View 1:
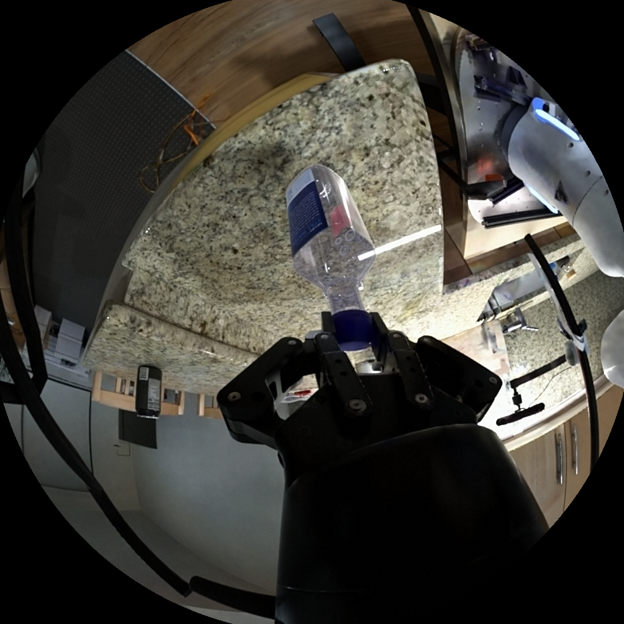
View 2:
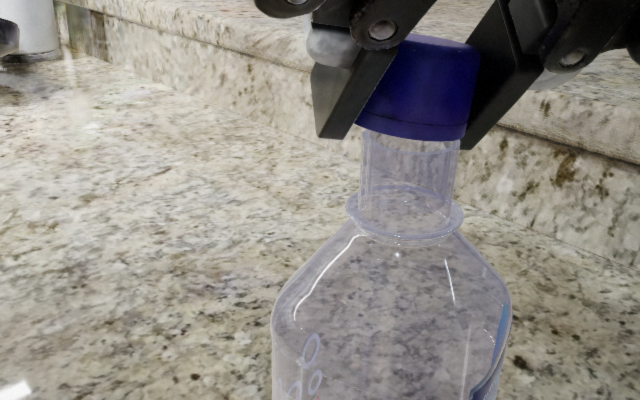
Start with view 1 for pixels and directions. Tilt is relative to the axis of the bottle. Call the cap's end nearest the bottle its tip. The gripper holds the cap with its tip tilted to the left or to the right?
The tip is tilted to the right.

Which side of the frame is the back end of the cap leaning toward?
Left

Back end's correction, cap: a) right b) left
a

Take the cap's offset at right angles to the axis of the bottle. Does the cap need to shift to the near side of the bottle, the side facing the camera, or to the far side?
near
